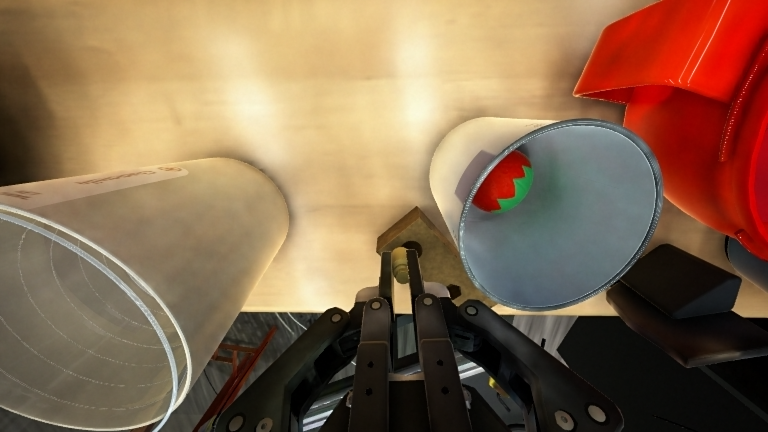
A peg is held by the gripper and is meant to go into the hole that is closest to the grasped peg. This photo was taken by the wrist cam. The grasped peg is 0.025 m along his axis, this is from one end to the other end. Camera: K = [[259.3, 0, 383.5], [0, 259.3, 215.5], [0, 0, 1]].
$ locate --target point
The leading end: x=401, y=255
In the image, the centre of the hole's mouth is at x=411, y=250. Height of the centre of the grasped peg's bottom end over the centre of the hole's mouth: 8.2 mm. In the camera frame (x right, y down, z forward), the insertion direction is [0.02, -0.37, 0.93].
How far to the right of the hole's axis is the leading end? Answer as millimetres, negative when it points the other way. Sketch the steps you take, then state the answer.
Leading end at x=401, y=255, hole at x=411, y=250
Gap along the axis ≈ 8.2 mm
Pushed straight in, it lands at x=400, y=249
Its miss has a component of 10.6 px to the left
Scale that way ≈ 1.46 px/mm
Offset = 10.6 / 1.46 = 7.3 mm
Answer: -7.3

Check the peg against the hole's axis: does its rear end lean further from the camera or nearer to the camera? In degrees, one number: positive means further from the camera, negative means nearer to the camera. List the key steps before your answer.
Leading end at x=401, y=255
20 mm back along its center line: x=402, y=272
If it were straight, that would be at x=402, y=273
The difference has a component of 1.0 px nearer to the camera
At about 1.45 px/mm, that's 1.0 / 1.45 = 0.7 mm
Its rear end leans asin(0.7 / 20) = 2° that way, so its leading end points further from the camera
Answer: -2

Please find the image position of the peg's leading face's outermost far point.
x=402, y=264

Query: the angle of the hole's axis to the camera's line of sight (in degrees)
30°

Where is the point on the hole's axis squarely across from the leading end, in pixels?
x=412, y=257
